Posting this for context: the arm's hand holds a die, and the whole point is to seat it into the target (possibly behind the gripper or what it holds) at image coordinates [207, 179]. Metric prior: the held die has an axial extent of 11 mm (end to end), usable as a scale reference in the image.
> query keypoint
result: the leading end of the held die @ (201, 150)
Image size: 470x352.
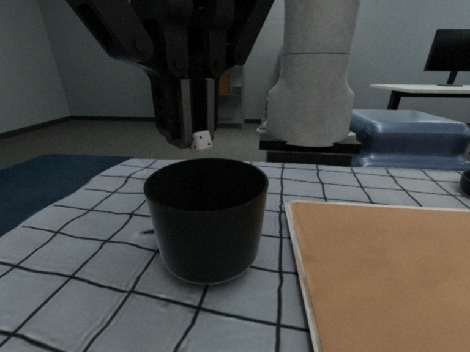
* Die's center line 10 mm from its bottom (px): (197, 134)
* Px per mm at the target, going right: 1.6
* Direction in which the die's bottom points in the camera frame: [0.18, 0.96, 0.24]

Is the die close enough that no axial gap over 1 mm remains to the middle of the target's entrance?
No
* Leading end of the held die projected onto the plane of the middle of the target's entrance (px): (202, 177)

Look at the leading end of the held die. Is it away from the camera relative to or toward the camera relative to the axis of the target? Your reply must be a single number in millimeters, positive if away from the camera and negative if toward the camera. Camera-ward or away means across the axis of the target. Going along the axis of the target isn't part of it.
3.2

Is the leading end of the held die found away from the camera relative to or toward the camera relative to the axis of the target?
Away

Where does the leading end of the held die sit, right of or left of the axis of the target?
Left

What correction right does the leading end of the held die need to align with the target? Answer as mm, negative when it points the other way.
3.0

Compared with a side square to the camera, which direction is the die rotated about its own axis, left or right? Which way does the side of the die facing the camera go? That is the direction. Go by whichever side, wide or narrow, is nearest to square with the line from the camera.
Right

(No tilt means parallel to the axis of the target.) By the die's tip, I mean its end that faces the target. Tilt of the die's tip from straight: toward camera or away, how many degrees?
Toward, 12°

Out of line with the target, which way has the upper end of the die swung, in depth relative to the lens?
Away from the lens
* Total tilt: 15 degrees
